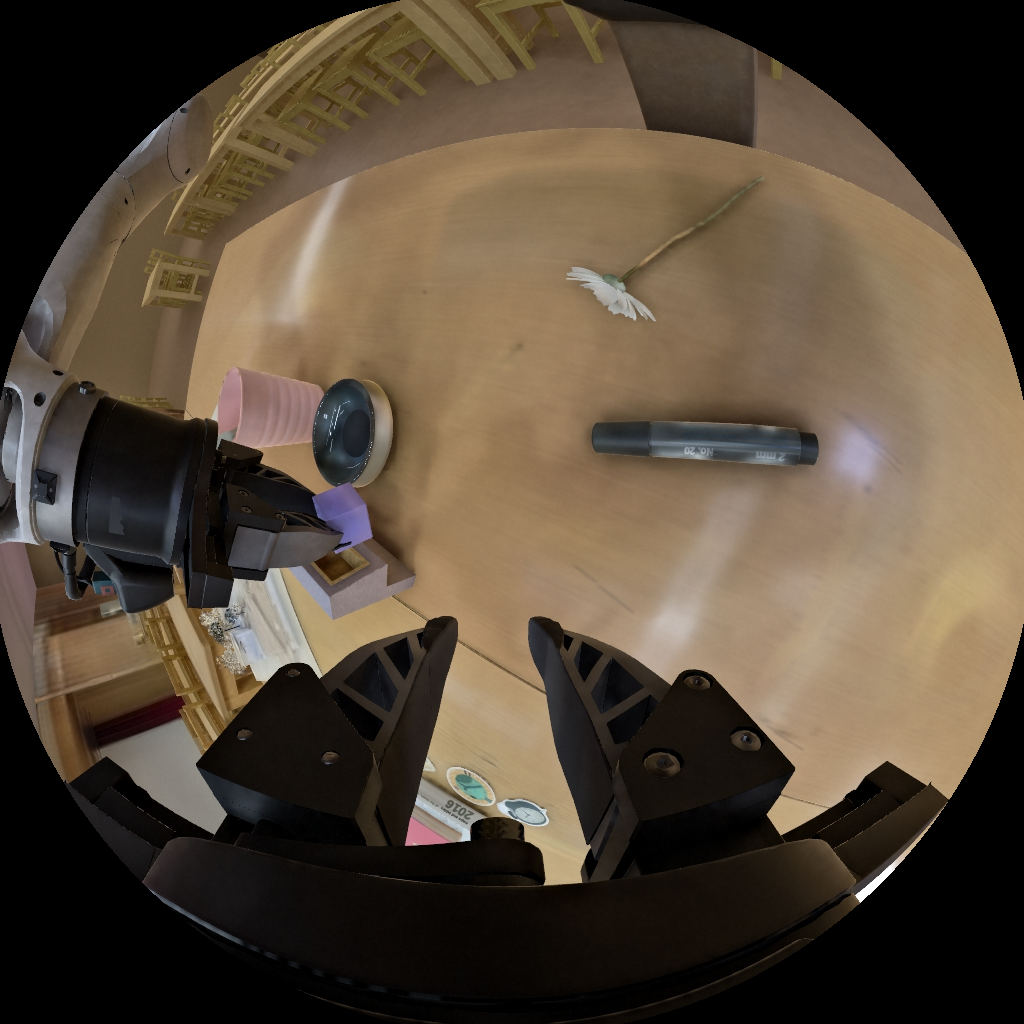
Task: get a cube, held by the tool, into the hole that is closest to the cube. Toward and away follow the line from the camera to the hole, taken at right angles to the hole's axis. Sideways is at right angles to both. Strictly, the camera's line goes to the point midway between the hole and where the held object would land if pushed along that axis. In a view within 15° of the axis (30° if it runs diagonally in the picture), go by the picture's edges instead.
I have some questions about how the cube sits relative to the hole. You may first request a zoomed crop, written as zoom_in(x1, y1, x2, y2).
zoom_in(300, 500, 430, 630)
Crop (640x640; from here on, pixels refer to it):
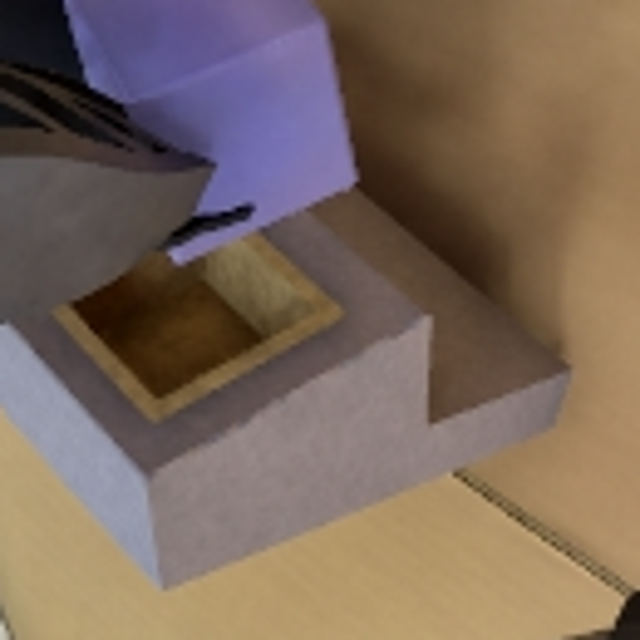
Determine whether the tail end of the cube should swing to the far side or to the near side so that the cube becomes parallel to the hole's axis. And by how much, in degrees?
2° to the far side
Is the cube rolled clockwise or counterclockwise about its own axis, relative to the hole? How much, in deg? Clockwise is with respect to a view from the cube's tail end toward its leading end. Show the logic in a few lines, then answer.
Across its leading end, its midline runs from (139, 203) to (317, 124)
Matched to the hole, that would run from (149, 215) to (306, 112)
So it's rolled about 13° clockwise
Answer: 13° clockwise
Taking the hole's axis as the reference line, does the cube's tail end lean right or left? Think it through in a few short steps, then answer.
Leading end at (228, 163)
20 mm back along its center line: (200, 52)
If it were straight, that would be at (227, 45)
The difference has a component of 26.7 px left
At about 7.36 px/mm, that's 26.7 / 7.36 = 3.6 mm
Its tail end leans asin(3.6 / 20) = 10° that way, so its leading end points right
Answer: left
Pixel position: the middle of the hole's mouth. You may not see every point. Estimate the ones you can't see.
(179, 294)
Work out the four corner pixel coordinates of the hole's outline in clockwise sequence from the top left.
(42, 276), (199, 199), (319, 311), (157, 401)
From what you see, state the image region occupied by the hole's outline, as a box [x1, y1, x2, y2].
[42, 199, 319, 401]
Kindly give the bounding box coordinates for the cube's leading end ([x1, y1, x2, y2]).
[105, 67, 361, 269]
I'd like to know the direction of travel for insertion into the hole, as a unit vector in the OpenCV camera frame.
[-0.26, 0.81, 0.53]
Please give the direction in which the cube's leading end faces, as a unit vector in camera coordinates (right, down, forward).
[-0.11, 0.76, 0.64]
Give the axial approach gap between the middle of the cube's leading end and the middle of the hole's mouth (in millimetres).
27.6
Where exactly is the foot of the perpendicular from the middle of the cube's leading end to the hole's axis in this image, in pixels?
(170, 150)
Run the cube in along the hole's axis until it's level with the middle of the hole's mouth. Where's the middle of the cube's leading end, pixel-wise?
(234, 307)
